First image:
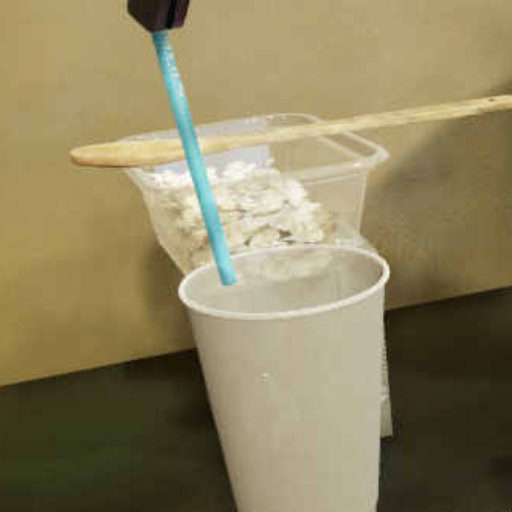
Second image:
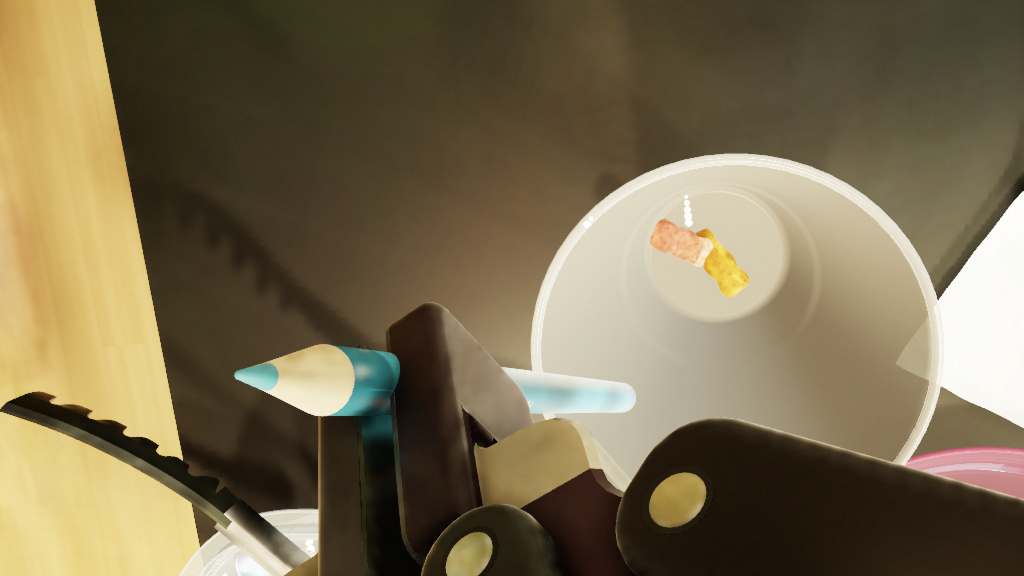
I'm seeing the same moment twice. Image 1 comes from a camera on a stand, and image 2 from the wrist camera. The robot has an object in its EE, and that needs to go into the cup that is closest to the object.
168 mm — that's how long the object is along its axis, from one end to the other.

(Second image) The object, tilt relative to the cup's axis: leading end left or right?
Right

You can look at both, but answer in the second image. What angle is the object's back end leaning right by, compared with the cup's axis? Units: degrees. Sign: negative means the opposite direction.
-9

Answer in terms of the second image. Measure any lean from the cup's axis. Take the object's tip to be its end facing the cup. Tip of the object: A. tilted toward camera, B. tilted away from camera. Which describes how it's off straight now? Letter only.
B

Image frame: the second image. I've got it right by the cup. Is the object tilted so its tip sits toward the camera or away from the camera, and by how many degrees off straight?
Tip away from the camera, 17°

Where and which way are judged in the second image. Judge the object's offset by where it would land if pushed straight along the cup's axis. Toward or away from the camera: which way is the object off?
Away from the camera

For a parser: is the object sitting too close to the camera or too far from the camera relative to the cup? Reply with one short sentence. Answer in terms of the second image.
It is too far from the camera.
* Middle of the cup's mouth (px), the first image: x=283, y=276
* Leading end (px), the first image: x=230, y=285
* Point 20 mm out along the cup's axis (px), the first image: x=279, y=235
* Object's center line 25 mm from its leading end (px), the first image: x=215, y=232
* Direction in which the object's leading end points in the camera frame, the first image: [0.27, 0.96, 0.02]
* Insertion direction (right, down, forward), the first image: [0.10, 0.95, 0.29]
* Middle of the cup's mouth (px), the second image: x=730, y=356
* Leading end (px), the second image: x=622, y=397
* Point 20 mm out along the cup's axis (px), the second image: x=733, y=378
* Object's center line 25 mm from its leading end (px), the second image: x=600, y=396
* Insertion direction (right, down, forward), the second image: [0.18, -0.18, 0.97]
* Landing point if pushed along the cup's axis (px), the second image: x=623, y=394
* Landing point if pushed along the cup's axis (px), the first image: x=231, y=291

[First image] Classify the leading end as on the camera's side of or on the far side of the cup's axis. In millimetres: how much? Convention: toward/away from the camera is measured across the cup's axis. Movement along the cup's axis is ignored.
13 mm to the camera's side

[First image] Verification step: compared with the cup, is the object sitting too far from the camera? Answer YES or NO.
NO

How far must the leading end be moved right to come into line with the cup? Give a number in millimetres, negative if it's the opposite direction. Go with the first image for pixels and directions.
25
